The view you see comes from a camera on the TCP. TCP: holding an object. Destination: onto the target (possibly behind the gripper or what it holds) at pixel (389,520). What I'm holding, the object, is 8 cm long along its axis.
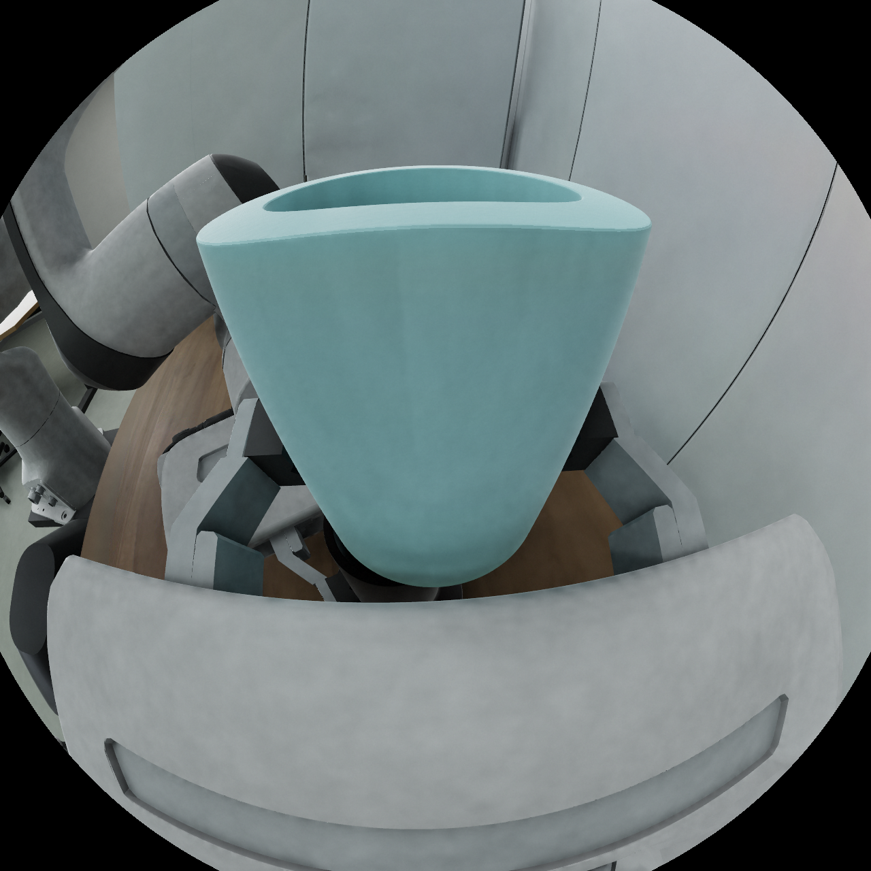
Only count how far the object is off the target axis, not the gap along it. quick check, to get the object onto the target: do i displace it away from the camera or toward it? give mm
toward the camera, 5.9 mm

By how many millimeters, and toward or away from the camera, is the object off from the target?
5.9 mm away from the camera.

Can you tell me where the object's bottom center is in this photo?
(432, 483)

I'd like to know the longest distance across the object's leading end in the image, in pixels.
209 px

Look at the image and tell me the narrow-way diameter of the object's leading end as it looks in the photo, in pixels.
179 px

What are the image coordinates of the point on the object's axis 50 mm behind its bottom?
(427, 339)

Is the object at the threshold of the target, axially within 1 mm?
no

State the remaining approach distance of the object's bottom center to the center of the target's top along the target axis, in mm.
14.6 mm
